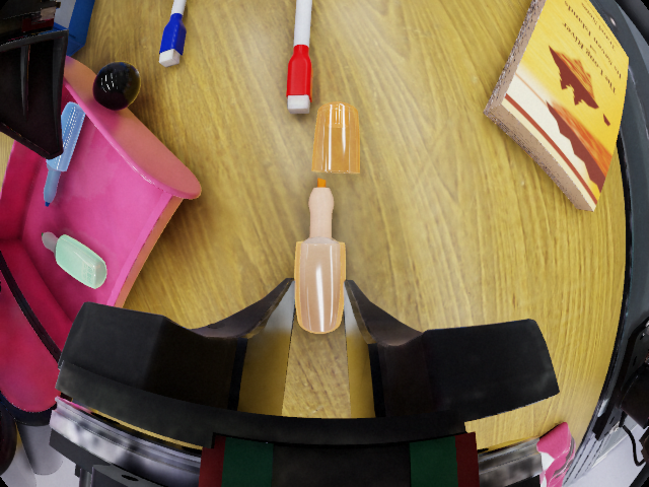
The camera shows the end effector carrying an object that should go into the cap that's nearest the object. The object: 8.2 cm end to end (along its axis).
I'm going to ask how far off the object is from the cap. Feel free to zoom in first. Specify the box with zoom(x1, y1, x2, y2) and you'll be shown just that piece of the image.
zoom(260, 150, 380, 270)
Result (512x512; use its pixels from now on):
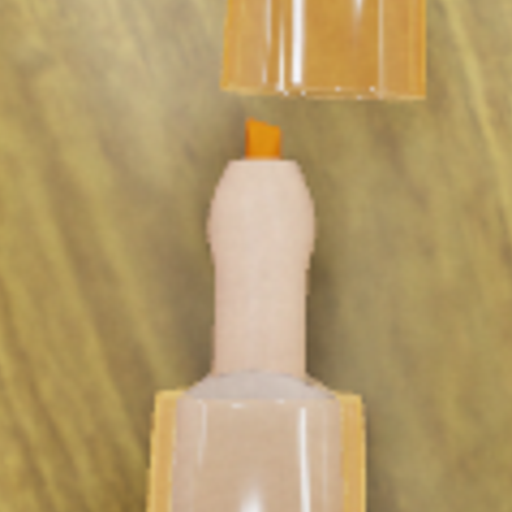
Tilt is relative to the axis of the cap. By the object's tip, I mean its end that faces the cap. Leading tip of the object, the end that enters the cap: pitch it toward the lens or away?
Toward the lens
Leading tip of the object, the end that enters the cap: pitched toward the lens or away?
Away
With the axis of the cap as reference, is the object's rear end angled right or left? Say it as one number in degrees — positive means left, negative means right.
-1
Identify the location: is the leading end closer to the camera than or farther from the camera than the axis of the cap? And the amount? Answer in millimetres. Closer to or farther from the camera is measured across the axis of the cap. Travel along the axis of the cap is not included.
Hard to tell from this view: somewhere between 24.0 mm closer and 3.0 mm farther. I'd look again from closer, or from another side.
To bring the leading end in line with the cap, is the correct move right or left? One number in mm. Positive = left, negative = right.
-7.1
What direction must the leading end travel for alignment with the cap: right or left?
right
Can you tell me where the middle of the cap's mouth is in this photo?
[322, 93]
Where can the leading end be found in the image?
[263, 118]
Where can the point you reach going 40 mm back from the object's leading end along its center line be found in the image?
[258, 448]
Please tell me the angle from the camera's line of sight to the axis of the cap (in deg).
86°
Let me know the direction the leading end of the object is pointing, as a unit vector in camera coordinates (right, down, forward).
[0.02, -1.00, -0.09]
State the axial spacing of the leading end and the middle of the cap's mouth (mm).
3.4 mm
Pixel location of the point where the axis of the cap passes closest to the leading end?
[321, 121]
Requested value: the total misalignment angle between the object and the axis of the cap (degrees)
6°
